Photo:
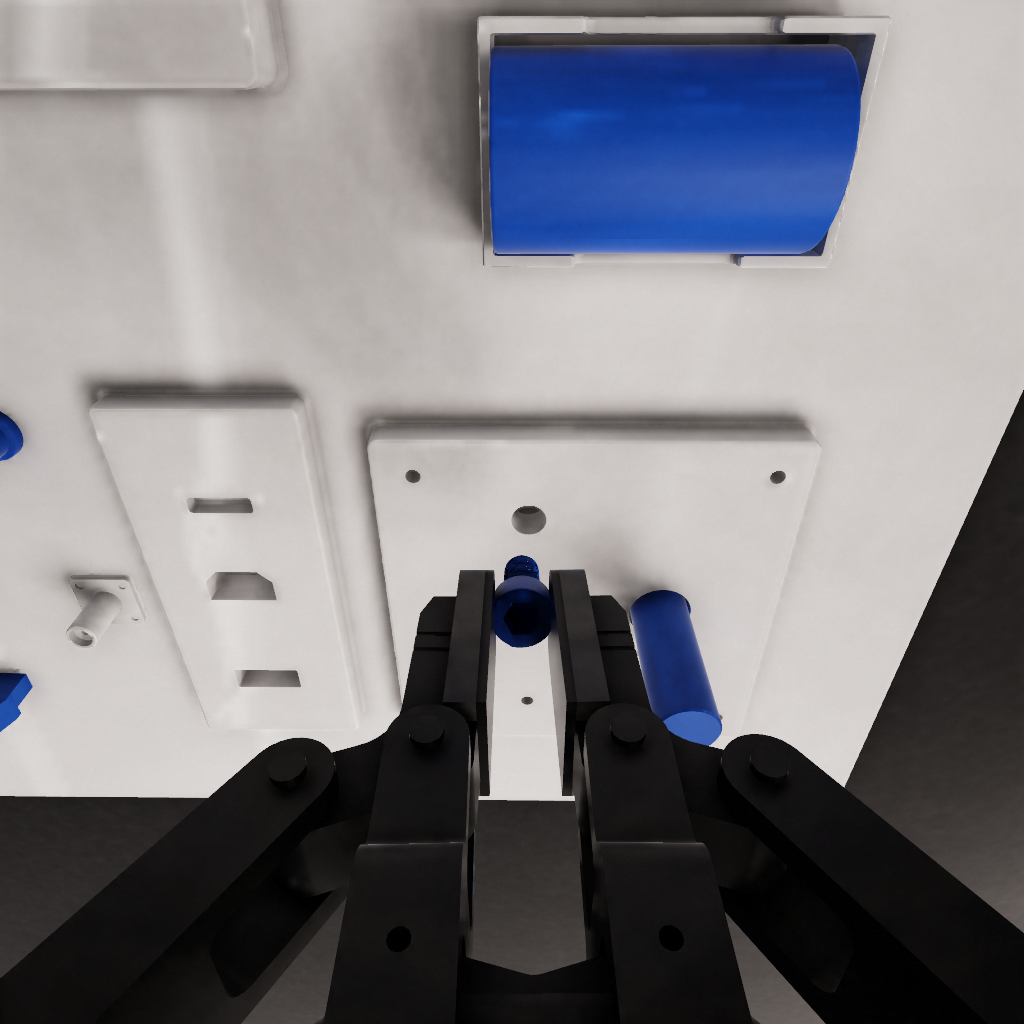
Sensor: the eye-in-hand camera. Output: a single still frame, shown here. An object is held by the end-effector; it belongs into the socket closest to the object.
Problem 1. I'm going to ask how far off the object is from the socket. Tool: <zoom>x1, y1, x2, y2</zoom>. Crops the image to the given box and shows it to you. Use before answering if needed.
<zoom>430, 460, 660, 690</zoom>
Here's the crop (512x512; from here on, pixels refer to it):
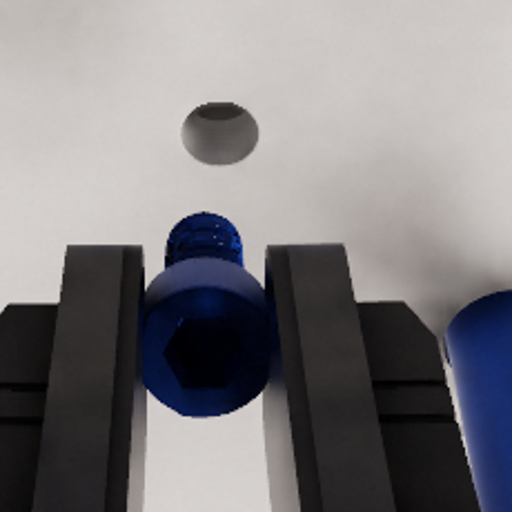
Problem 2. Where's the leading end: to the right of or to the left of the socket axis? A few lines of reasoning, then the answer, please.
Leading end at (204, 247), socket at (219, 134)
Gap along the axis ≈ 20.7 mm
Pushed straight in, it lands at (203, 134)
Its miss has a component of 16.0 px left
Scale that way ≈ 8.59 px/mm
Offset = 16.0 / 8.59 = 1.9 mm
So: Left
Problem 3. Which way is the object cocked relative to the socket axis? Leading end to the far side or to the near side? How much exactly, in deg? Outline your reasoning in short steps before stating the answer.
If it were straight, the object would be seen about 39° from end-on
It's seen about 19° from end-on
Its tail end leans 39 - 19 = 20° to the near side, so its leading end points to the far side
So: Far side, 20°
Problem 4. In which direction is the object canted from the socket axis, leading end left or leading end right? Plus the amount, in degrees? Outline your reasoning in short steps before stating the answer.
Leading end at (204, 247)
20 mm back along its center line: (204, 318)
If it were straight, that would be at (204, 381)
The difference has a component of 1.3 px right
At about 10.69 px/mm, that's 1.3 / 10.69 = 0.1 mm
Its tail end leans asin(0.1 / 20) = 0° that way
So: 0°
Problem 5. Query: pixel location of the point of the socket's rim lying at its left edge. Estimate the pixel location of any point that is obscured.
(181, 135)
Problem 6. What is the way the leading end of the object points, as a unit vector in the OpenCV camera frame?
[0.01, -0.25, 0.97]
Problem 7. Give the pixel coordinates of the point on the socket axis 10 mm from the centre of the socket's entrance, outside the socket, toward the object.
(220, 186)
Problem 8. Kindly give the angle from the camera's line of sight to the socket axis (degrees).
35°
